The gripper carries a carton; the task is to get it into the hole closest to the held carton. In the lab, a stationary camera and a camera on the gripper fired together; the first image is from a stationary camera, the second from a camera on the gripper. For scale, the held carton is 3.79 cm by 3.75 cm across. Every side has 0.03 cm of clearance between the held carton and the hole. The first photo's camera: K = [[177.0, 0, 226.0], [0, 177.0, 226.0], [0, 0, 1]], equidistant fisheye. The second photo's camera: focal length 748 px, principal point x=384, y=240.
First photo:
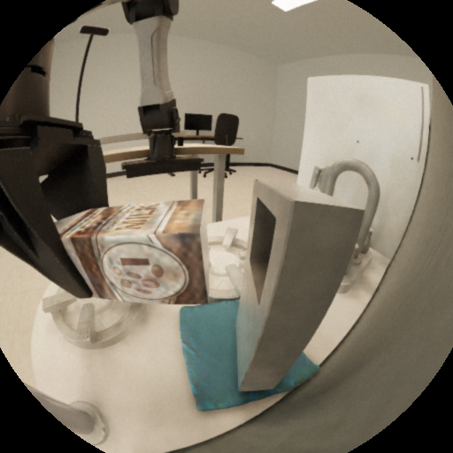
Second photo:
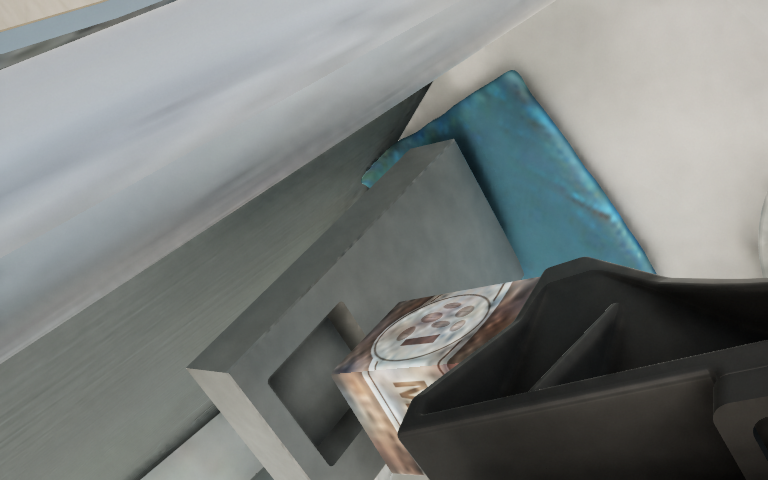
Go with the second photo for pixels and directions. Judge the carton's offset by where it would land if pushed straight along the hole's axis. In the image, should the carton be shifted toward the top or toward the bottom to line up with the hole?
Toward the bottom

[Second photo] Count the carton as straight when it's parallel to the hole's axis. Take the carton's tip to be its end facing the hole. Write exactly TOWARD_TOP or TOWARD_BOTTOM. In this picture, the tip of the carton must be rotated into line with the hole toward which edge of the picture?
TOWARD_TOP

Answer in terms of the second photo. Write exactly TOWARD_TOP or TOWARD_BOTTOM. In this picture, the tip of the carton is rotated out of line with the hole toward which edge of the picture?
TOWARD_BOTTOM

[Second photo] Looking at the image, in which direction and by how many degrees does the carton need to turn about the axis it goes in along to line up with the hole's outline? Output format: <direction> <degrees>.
counterclockwise 6

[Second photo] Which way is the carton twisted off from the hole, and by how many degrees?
Clockwise, 6°

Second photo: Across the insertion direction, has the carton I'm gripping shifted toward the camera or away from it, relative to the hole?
It has shifted away from the camera.

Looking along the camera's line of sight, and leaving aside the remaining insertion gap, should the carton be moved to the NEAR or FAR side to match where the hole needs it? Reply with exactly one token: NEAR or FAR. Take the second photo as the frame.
NEAR
